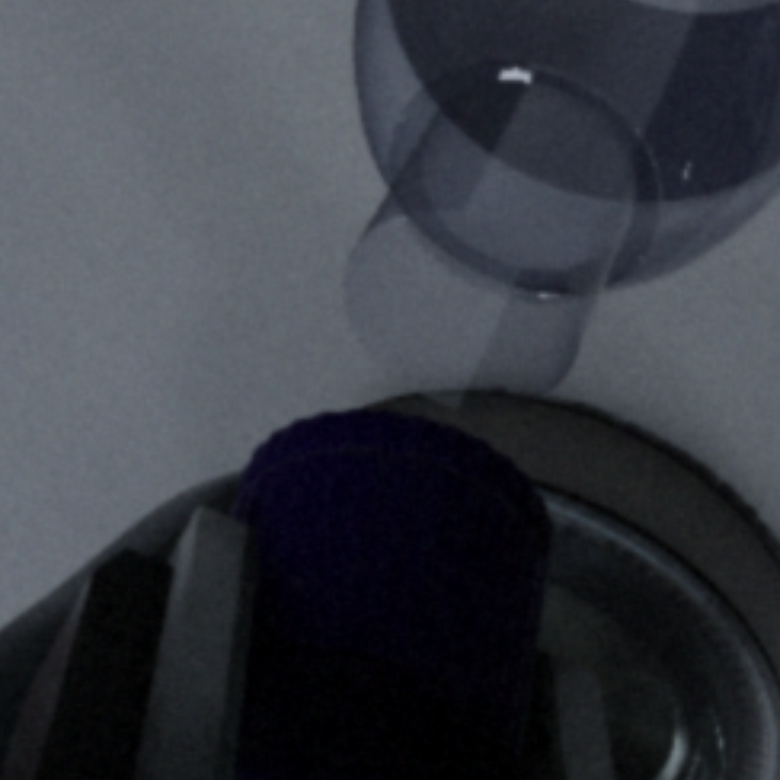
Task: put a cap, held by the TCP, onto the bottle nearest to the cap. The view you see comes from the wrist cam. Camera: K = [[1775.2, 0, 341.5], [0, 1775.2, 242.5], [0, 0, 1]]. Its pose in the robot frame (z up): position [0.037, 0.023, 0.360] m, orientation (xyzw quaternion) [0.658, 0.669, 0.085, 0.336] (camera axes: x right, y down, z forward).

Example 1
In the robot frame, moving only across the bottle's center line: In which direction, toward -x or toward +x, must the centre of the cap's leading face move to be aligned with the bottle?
-x

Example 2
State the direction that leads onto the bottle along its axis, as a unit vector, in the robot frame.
[0.00, 0.00, -1.00]

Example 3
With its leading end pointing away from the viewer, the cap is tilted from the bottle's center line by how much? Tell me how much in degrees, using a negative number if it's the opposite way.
-6

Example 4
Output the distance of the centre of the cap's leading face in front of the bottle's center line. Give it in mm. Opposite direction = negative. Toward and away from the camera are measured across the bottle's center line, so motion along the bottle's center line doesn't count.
-8.2

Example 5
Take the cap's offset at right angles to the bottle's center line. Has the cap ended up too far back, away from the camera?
Yes

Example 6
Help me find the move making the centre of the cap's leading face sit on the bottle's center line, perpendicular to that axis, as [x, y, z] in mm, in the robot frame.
[-8.6, 0.7, 0.0]

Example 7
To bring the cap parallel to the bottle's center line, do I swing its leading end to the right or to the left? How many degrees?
Right, 10 degrees

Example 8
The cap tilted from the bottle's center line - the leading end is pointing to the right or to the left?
Left

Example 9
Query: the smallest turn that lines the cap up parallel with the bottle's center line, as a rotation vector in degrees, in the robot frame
[7, -10, 0]
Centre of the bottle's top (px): (519,190)
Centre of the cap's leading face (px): (396,507)
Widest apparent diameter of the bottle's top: 282 px
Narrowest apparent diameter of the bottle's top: 227 px
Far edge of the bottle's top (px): (473,288)
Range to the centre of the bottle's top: 19.7 cm
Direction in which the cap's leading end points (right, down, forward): [0.20, -0.70, 0.69]
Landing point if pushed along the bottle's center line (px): (516,253)
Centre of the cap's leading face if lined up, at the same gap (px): (397,439)
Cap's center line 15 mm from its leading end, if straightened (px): (343,621)
